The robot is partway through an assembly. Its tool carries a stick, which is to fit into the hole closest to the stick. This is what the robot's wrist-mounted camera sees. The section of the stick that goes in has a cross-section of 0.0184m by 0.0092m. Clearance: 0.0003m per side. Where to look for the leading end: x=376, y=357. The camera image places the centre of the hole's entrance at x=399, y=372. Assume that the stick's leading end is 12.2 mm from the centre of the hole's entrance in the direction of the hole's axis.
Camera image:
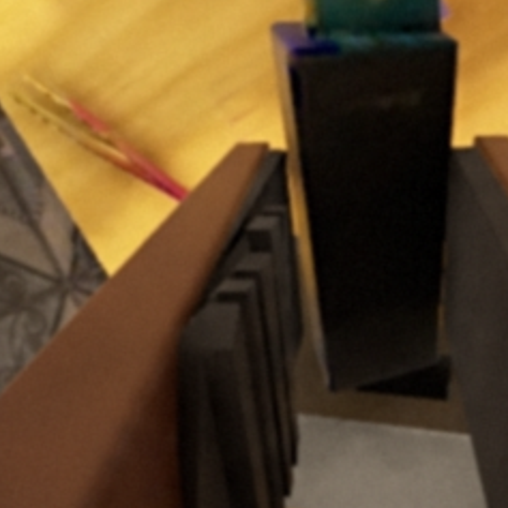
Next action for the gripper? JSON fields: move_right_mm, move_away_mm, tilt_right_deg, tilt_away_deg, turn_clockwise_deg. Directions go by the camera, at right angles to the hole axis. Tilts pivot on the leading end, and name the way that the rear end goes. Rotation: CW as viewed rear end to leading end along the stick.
{"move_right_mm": 3.9, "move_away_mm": 6.3, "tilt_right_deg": 0, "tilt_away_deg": 0, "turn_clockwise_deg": 26}

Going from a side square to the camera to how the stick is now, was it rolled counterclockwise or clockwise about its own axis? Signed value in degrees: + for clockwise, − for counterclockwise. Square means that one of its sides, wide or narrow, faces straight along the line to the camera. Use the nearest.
-19.2

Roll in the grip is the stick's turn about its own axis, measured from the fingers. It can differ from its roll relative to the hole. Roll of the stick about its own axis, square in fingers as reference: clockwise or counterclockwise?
Counterclockwise
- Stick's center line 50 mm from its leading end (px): x=371, y=64
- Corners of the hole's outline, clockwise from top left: x=351, y=345, x=451, y=355, x=452, y=402, x=343, y=389
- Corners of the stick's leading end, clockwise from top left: x=315, y=350, x=416, y=321, x=439, y=365, x=330, y=398
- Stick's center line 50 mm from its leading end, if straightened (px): x=367, y=63
